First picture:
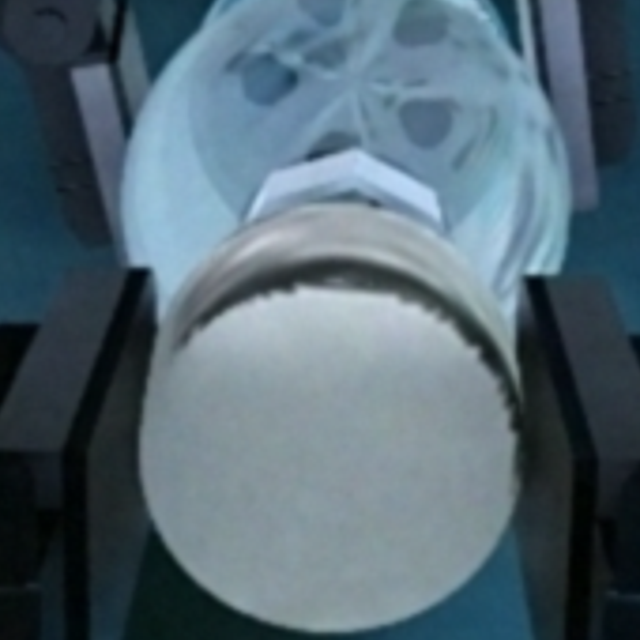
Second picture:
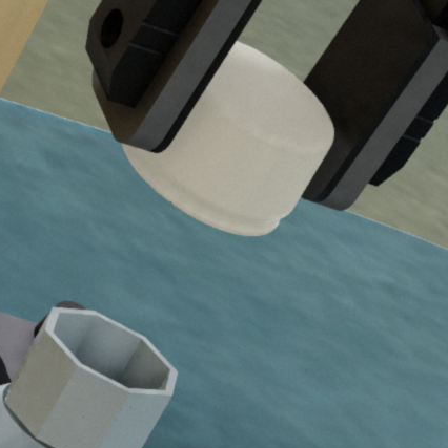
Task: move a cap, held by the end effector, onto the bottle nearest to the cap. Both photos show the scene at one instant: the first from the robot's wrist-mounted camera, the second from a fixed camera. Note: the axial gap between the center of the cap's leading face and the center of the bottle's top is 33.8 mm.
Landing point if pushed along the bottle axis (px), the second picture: (106, 341)

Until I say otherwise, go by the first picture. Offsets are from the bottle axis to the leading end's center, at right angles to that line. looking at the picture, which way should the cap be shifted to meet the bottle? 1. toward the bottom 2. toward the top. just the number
1
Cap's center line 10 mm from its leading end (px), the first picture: (333, 414)
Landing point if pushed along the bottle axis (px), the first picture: (340, 271)
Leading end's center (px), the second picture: (199, 177)

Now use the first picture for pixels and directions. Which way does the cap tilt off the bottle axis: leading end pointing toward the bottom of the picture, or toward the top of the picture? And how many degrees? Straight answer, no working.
5.7° up

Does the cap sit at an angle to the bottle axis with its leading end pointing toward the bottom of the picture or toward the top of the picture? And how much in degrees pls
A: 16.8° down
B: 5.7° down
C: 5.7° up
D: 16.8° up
C
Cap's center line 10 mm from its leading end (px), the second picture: (230, 130)
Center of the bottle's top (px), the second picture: (112, 350)
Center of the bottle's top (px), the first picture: (342, 295)
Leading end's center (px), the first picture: (334, 366)

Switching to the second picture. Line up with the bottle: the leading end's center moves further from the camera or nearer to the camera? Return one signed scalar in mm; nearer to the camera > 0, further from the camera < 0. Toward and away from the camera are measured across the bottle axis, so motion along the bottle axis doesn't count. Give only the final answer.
2
